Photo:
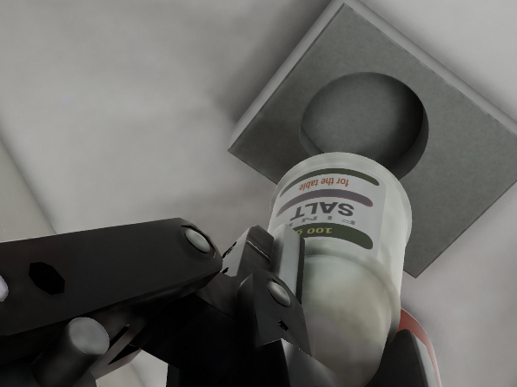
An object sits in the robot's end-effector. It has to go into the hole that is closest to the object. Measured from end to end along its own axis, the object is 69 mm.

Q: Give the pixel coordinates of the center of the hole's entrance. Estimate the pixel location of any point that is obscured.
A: x=363, y=133
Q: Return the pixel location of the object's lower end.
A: x=340, y=215
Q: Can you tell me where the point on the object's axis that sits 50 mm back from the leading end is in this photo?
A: x=324, y=311
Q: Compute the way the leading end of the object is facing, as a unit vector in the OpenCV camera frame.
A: [0.16, -0.41, 0.90]
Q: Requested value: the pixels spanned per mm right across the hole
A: 2.9
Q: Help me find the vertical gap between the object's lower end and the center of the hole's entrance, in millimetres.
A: 33 mm
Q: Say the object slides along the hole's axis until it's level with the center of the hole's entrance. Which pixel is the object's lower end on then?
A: x=338, y=168
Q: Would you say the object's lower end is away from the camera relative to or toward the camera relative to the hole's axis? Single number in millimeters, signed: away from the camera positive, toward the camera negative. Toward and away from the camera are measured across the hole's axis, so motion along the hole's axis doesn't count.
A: +13
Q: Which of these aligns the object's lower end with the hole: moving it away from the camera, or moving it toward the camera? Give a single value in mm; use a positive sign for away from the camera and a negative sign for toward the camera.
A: -13
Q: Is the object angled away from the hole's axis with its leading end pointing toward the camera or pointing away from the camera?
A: Away
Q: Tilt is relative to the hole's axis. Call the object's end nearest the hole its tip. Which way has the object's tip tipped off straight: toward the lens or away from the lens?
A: Away from the lens, by 2°.
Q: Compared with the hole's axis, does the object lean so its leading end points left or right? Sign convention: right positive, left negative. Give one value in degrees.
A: +5
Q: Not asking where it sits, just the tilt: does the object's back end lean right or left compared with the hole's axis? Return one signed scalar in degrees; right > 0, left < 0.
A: -5
